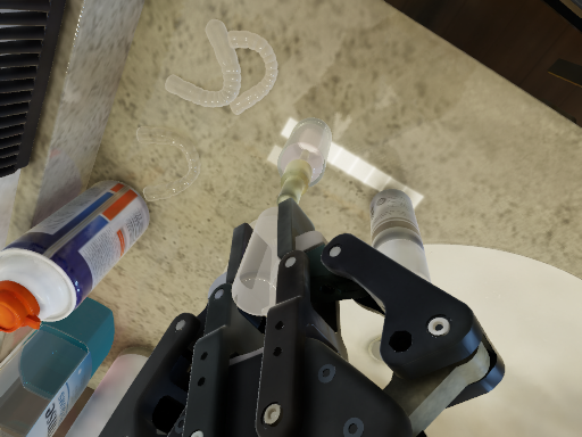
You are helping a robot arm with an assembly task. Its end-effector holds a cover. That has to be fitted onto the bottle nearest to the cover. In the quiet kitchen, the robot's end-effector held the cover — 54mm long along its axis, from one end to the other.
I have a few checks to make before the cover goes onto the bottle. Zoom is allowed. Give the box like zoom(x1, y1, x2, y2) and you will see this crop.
zoom(230, 170, 360, 300)
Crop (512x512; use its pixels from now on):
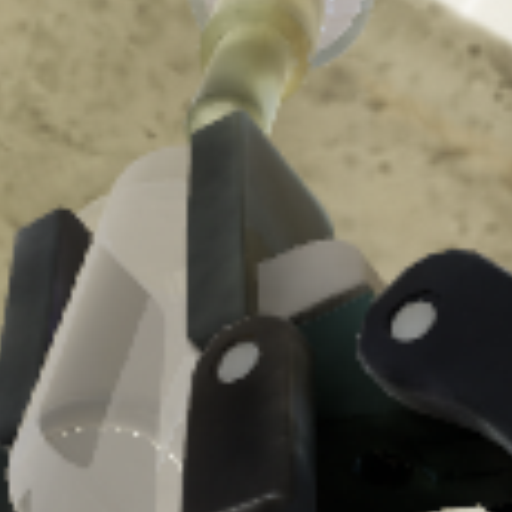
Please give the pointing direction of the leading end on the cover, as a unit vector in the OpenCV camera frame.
[0.10, -0.46, 0.88]
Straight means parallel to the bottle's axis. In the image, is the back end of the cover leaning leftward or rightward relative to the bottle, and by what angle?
Rightward, 2°
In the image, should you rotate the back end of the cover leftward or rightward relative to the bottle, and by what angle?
Leftward, 2°
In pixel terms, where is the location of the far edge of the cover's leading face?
(166, 292)
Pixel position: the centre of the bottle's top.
(224, 133)
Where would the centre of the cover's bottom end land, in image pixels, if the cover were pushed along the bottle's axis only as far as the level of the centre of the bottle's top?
(228, 112)
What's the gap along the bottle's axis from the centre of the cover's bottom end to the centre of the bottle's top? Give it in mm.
31.7 mm
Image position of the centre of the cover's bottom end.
(190, 222)
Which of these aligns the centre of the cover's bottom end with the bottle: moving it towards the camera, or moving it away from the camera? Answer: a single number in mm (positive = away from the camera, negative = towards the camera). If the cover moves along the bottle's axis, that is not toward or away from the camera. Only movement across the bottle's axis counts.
3.4
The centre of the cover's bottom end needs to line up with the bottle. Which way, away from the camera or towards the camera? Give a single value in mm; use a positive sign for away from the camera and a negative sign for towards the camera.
3.4
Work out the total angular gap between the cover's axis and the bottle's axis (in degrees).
2°
